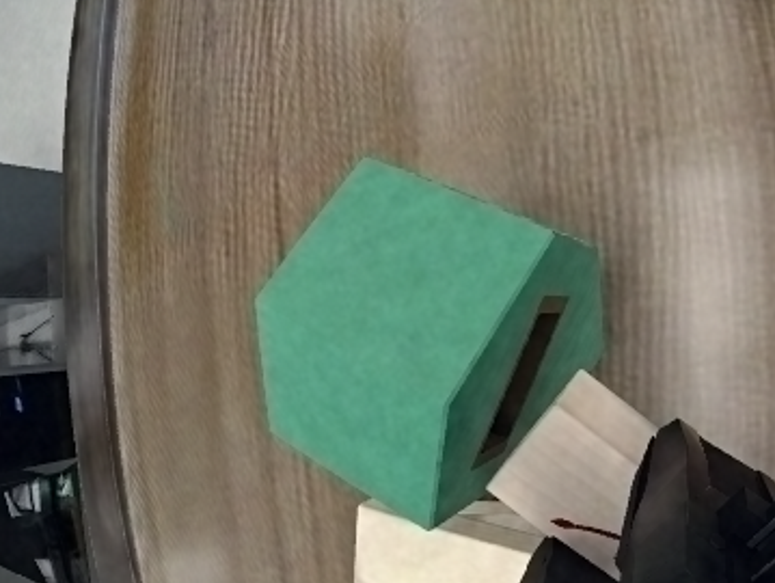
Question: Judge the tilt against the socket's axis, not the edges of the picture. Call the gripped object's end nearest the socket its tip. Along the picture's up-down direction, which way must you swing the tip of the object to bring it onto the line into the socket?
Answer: Downward
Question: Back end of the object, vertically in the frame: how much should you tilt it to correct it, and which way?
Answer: 11°, up
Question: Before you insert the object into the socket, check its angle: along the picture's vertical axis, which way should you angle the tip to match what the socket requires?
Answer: Down
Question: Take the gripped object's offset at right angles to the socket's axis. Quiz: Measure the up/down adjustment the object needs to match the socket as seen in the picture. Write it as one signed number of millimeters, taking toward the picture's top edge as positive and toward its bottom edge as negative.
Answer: +7.6 mm
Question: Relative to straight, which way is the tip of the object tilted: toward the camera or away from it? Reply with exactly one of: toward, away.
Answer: toward
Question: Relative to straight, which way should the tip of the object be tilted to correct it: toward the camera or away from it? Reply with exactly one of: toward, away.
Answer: away
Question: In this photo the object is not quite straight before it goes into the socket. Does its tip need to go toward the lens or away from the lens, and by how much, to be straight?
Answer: Away from the lens, 13°
